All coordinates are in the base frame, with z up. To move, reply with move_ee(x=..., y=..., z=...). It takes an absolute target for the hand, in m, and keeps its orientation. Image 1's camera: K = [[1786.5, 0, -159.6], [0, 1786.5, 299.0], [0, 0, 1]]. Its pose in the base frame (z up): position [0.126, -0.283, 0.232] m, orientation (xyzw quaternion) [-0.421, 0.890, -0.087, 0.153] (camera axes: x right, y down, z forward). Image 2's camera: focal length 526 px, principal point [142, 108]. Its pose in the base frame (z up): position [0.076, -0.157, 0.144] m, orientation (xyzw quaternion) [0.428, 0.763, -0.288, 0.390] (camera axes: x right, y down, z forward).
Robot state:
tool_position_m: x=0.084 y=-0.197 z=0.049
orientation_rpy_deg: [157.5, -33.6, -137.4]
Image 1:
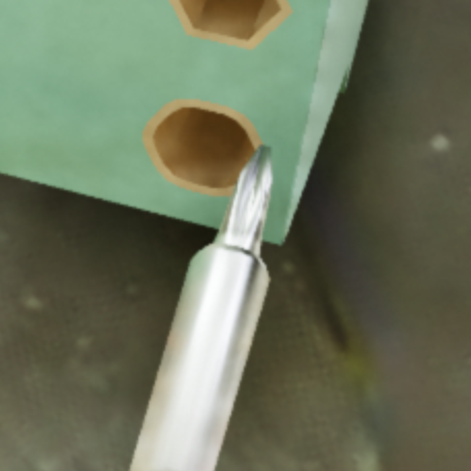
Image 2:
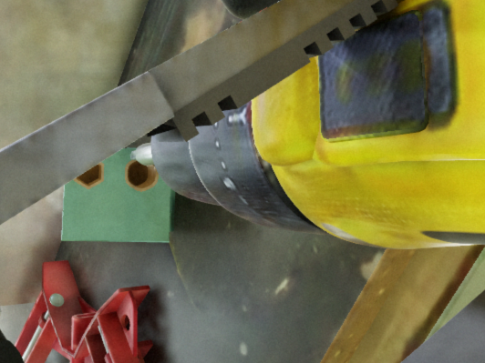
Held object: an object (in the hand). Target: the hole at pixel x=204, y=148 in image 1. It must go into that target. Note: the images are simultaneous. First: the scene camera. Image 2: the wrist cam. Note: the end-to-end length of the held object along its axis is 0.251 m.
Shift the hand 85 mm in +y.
move_ee(x=0.084, y=-0.112, z=0.049)
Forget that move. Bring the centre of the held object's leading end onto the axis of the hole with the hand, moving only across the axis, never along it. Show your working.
Now at x=0.084 y=-0.197 z=0.049
Move by x=0.006 y=0.006 z=-0.005
x: 0.084 + 0.006 = 0.090
y: -0.197 + 0.006 = -0.191
z: 0.049 - 0.005 = 0.044
Answer: move_ee(x=0.090, y=-0.191, z=0.044)
